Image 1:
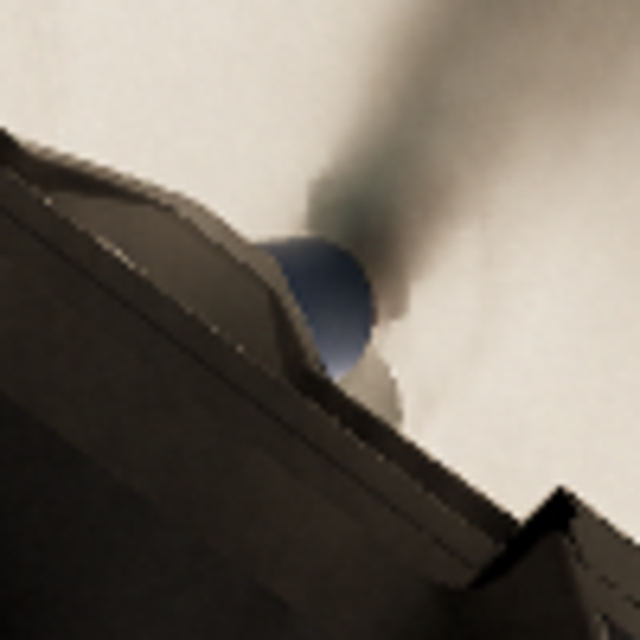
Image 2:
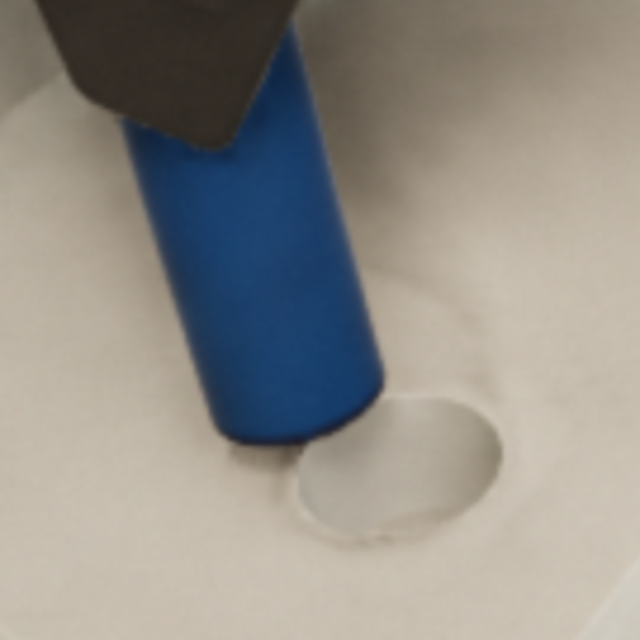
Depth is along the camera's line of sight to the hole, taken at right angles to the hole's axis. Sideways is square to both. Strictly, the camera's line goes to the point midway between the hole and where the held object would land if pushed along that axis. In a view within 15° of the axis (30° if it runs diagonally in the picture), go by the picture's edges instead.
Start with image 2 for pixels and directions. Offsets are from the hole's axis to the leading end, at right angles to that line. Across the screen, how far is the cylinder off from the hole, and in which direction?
6.8 mm to the left

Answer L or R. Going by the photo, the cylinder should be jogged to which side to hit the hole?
R

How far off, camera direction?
8.2 mm too far from the camera.

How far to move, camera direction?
8.2 mm toward the camera.

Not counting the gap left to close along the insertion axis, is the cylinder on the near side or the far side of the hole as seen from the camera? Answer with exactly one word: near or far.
far

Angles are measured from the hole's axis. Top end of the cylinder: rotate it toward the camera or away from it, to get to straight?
Toward

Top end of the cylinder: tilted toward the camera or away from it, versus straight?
Away

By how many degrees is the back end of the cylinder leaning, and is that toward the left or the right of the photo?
2°, toward the left.

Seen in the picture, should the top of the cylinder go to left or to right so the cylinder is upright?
right

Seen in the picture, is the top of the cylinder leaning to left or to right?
left
